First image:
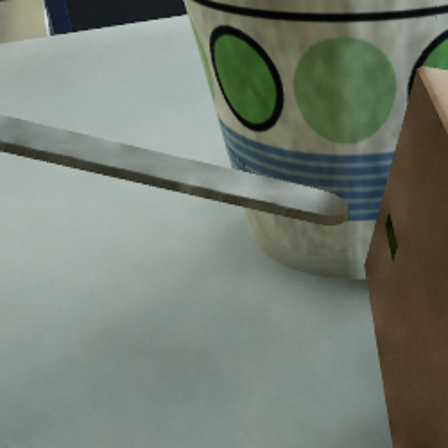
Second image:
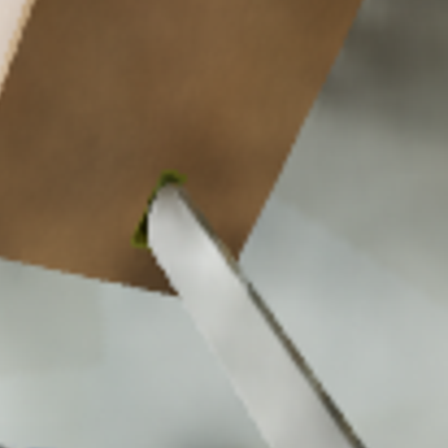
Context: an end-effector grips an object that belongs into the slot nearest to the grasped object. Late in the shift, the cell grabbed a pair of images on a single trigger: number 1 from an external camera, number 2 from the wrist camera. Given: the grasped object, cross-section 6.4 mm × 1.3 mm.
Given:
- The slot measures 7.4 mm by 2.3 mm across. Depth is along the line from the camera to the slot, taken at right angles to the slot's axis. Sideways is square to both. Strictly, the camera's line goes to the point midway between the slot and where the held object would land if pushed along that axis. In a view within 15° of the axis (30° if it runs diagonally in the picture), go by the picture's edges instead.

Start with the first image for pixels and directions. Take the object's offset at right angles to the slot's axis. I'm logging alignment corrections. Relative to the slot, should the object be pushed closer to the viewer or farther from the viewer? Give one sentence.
It should be pushed farther from the viewer.
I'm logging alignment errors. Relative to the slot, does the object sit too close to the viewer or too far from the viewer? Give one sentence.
It sits too close to the viewer.
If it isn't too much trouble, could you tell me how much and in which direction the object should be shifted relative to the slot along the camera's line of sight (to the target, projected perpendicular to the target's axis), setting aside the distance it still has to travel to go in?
4 mm away from the camera
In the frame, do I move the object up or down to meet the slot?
down
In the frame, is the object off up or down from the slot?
up
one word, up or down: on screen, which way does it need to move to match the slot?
down
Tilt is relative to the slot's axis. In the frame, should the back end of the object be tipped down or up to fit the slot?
down
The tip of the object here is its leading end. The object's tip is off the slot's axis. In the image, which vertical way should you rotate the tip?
Up
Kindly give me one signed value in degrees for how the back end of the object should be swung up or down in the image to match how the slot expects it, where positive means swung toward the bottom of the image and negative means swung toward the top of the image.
+6°
